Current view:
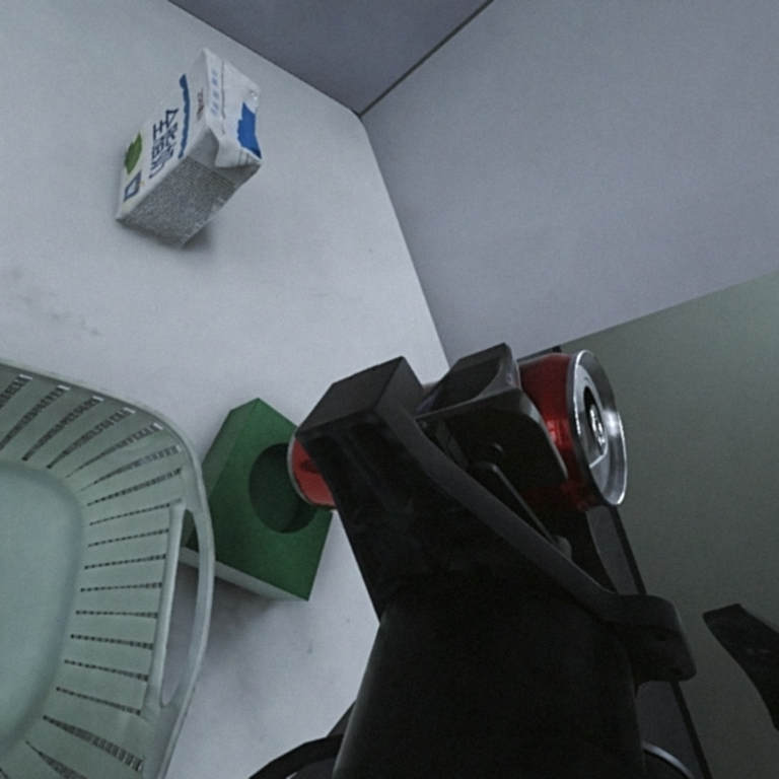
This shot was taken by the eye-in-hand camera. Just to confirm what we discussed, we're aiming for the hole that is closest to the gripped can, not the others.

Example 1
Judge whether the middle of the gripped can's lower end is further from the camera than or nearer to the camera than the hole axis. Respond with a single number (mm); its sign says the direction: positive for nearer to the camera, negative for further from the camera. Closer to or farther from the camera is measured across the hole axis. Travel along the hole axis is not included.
13.2

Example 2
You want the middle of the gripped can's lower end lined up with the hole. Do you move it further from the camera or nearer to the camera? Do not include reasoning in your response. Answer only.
Further

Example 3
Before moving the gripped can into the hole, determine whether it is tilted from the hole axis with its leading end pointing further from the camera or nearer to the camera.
Further

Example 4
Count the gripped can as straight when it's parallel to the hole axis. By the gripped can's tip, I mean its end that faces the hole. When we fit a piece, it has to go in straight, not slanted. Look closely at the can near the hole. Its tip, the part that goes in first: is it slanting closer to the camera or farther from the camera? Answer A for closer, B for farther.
B

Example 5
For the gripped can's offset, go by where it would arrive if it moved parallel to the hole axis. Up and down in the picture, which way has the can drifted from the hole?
Up

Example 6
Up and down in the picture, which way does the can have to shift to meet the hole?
Down
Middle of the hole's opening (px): (287, 486)
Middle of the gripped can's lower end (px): (325, 459)
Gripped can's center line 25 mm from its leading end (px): (355, 456)
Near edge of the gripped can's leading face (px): (286, 468)
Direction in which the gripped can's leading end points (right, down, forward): [-0.75, 0.18, 0.64]
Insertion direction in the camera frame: [-0.77, 0.28, 0.58]
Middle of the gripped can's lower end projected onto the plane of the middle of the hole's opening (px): (268, 475)
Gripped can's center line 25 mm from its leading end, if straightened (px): (357, 451)
